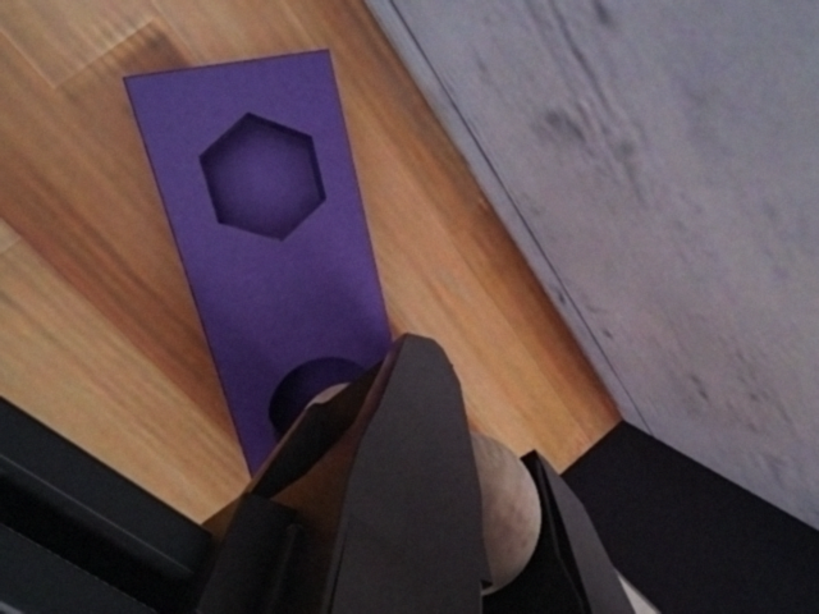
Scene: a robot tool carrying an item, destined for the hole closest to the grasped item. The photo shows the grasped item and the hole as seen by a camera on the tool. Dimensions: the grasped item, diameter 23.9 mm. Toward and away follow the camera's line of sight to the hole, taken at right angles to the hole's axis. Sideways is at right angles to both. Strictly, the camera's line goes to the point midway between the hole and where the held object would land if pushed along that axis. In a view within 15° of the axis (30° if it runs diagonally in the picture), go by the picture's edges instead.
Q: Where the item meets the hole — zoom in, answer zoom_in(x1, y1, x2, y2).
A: zoom_in(210, 234, 590, 614)
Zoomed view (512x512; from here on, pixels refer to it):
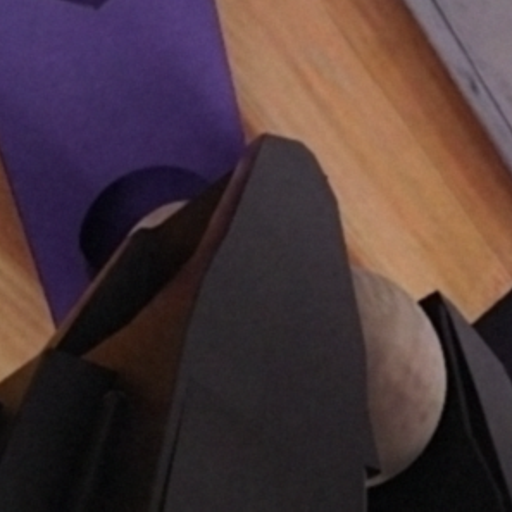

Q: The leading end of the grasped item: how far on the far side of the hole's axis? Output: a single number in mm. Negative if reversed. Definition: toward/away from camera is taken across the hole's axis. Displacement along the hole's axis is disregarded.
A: -1

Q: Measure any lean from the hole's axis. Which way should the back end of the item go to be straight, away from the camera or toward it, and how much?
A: Away from the camera, 10 degrees.

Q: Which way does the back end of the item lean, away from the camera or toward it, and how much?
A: Toward the camera, 10 degrees.

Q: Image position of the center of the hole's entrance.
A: (157, 238)

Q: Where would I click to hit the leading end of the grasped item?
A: (185, 273)

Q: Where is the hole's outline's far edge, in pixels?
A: (186, 299)

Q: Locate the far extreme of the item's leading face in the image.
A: (217, 335)

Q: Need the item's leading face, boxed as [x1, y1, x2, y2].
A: [112, 200, 253, 348]

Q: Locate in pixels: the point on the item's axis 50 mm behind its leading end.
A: (338, 370)

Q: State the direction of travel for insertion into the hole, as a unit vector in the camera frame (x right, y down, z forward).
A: [-0.32, -0.20, 0.93]

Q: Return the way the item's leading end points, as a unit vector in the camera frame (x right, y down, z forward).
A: [-0.41, 0.04, 0.91]

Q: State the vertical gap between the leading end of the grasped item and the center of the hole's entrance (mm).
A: 18 mm

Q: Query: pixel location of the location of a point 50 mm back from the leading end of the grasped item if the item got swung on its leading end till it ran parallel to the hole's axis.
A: (293, 495)

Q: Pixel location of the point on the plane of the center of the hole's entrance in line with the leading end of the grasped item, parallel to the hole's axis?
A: (165, 231)
